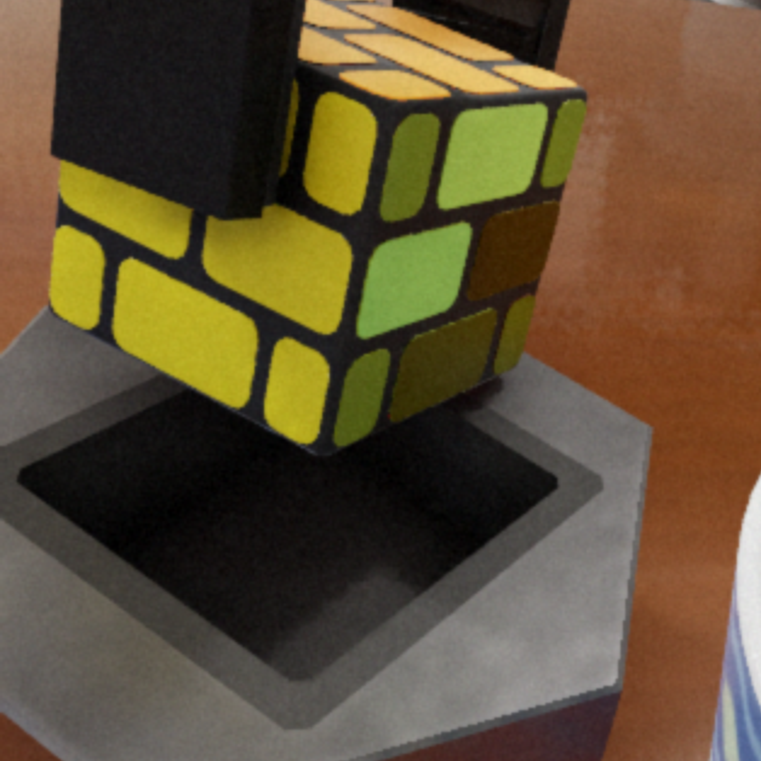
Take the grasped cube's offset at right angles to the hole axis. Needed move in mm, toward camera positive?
25.3 mm
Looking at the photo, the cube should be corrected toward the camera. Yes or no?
Yes
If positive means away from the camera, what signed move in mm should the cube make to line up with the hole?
-25.3 mm
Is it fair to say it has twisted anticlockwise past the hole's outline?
Yes
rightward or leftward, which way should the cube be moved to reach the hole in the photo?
rightward
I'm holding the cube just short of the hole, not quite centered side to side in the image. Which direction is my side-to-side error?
Leftward.
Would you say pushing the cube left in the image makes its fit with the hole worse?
Yes
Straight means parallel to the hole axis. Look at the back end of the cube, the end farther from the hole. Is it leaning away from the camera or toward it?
Away
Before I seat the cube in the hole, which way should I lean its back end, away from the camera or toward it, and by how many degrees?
Toward the camera, by 11 degrees.
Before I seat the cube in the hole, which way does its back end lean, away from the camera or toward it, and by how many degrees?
Away from the camera, by 11 degrees.
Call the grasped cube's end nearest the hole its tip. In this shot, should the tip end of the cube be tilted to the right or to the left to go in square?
It should be tilted to the right.
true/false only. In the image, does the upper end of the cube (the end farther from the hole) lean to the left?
false
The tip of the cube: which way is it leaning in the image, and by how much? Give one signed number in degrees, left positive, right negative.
7°
